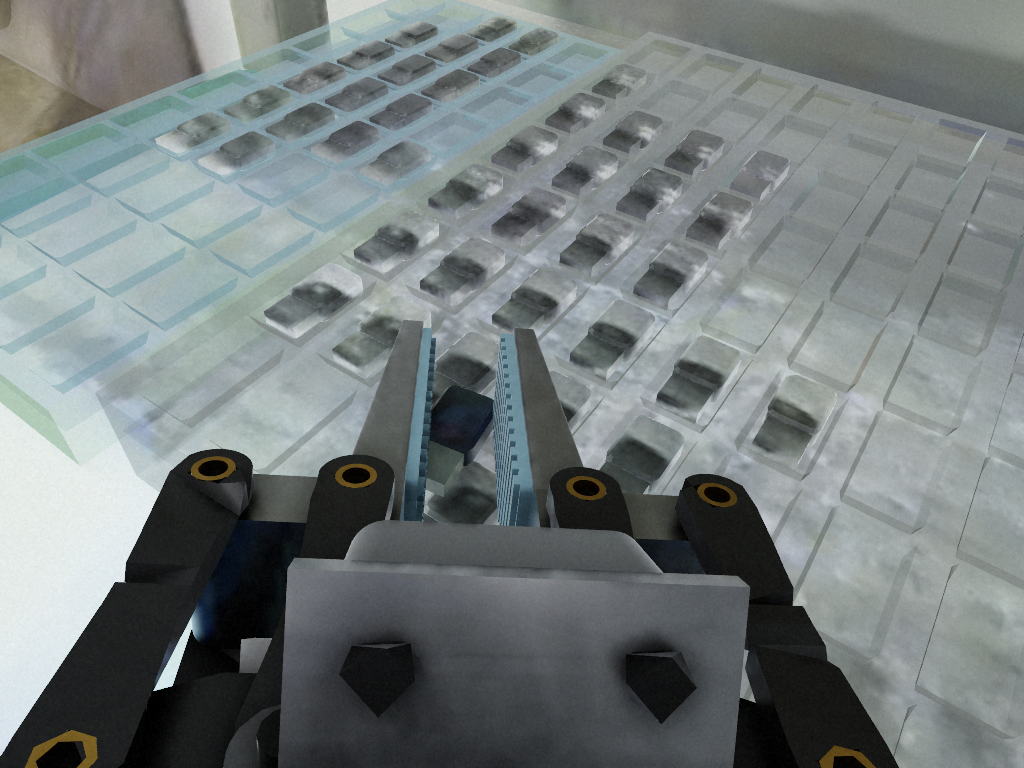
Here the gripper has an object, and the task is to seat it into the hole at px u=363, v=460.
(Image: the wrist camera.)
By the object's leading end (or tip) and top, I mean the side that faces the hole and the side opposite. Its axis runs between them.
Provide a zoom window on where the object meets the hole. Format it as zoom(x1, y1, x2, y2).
zoom(200, 220, 660, 680)
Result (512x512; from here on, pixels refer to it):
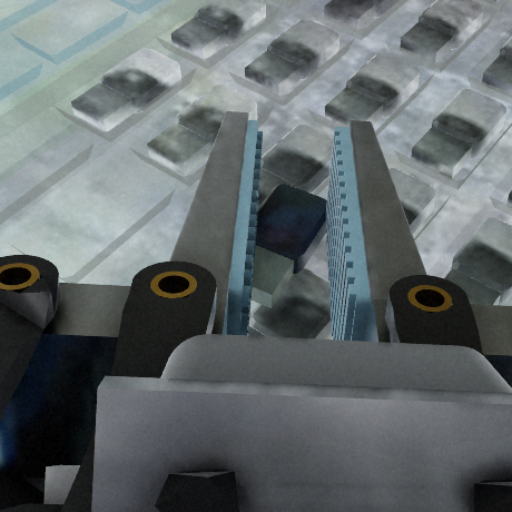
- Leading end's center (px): (276, 253)
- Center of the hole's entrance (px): (181, 267)
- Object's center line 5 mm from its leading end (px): (277, 238)
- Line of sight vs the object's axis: 40.8°
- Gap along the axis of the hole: 5.5 mm
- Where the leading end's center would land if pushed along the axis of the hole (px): (277, 270)
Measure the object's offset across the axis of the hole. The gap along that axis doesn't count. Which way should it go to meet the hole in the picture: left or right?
Left
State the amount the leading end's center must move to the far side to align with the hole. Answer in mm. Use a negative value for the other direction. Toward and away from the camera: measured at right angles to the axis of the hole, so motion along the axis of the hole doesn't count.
3.7
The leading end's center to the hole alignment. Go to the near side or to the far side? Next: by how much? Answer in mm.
Far side, 3.7 mm
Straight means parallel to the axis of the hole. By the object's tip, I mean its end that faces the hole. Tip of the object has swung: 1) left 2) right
1
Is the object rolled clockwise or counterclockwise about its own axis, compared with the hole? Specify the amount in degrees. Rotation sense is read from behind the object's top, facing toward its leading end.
Counterclockwise, 10.9°
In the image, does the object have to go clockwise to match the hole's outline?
Yes.
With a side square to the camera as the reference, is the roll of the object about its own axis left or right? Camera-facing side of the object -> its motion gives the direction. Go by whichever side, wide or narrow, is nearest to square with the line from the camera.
Left
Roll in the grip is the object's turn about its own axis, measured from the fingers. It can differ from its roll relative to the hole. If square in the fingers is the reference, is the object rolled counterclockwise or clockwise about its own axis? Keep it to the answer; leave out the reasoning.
Clockwise
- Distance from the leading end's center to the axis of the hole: 20.9 mm
